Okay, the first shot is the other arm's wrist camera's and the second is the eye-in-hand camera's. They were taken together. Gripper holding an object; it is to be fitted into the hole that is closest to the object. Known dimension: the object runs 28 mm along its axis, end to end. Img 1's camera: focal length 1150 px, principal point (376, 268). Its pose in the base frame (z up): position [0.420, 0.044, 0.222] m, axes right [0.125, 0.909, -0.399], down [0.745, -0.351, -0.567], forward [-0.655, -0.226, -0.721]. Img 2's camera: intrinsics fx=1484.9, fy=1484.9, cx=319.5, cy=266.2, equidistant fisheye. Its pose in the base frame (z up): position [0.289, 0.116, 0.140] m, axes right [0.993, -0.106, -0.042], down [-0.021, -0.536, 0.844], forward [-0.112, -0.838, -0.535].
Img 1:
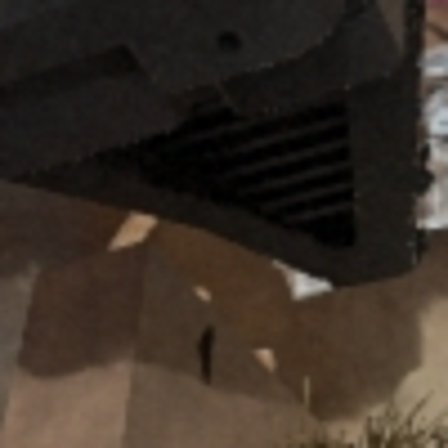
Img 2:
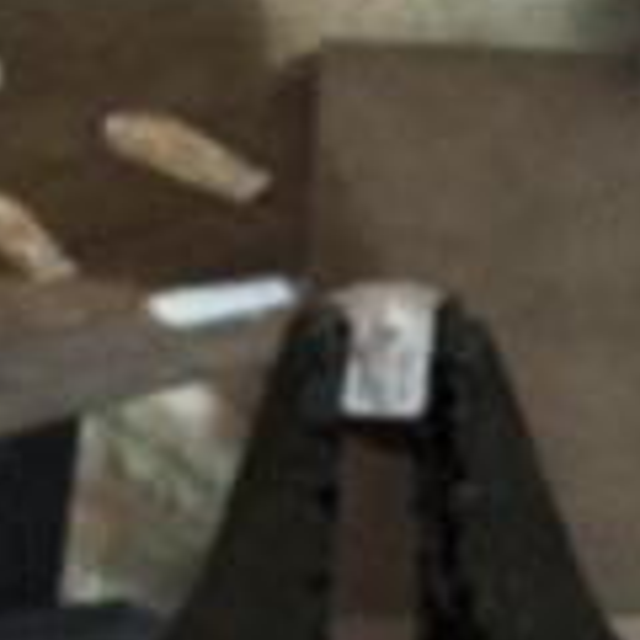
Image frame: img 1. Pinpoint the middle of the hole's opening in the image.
(205, 350)
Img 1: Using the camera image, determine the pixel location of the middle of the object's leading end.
(295, 281)
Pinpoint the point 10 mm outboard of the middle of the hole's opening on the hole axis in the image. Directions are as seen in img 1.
(249, 338)
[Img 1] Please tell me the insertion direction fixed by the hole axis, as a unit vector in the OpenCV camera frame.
[-0.92, 0.26, 0.30]
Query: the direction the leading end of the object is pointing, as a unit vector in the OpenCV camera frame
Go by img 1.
[-0.88, 0.31, 0.36]
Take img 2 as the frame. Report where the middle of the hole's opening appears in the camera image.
(396, 435)
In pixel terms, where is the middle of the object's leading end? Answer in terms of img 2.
(378, 410)
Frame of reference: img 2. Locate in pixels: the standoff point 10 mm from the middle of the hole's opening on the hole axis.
(402, 397)
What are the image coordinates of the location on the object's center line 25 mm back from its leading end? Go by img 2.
(389, 304)
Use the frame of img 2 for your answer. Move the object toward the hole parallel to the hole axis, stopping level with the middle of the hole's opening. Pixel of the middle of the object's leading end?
(368, 504)
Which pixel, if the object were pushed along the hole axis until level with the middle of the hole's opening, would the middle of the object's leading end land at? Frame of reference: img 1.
(182, 313)
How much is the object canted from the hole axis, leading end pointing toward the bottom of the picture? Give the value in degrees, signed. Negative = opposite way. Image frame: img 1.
4
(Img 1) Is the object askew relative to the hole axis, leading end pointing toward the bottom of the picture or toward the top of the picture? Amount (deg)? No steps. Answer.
down, 4°
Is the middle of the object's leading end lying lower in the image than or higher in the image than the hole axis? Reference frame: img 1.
higher
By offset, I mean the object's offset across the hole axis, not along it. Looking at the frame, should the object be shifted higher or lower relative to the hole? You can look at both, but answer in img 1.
Lower
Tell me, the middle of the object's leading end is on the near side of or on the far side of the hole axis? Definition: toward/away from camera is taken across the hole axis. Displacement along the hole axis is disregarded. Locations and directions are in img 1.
near side
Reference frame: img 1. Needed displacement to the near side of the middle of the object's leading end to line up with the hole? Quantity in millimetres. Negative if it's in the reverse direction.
-4.9
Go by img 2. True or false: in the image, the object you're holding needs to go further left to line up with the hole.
False
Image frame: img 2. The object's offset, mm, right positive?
-2.4 mm
